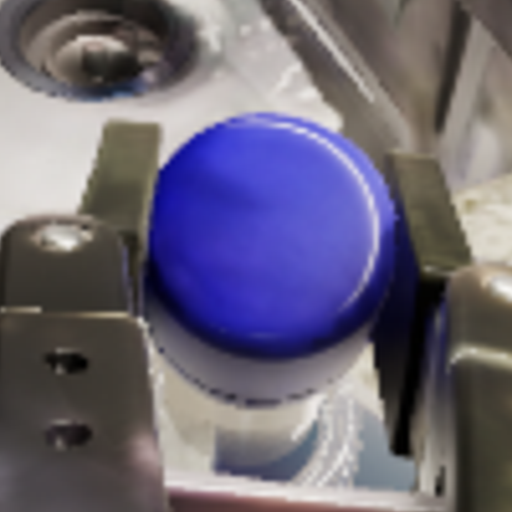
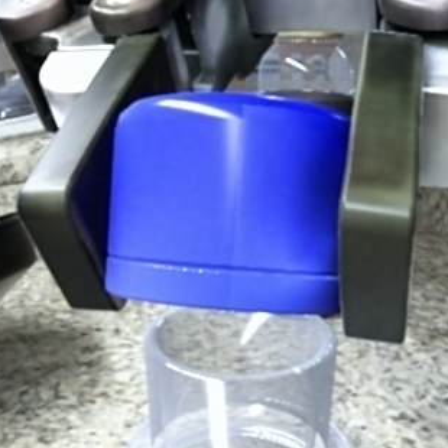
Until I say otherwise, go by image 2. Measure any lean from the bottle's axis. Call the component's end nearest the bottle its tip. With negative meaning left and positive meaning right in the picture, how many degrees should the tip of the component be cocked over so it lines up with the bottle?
4°
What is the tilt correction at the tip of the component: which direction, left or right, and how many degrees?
Right, 4°
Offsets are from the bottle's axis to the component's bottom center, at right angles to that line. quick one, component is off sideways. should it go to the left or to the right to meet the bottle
to the right
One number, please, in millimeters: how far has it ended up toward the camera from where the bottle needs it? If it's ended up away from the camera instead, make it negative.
+1.5 mm
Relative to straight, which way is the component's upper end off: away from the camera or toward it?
Its upper end is off away from the camera.
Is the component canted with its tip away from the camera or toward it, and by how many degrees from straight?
Tip toward the camera, 17°
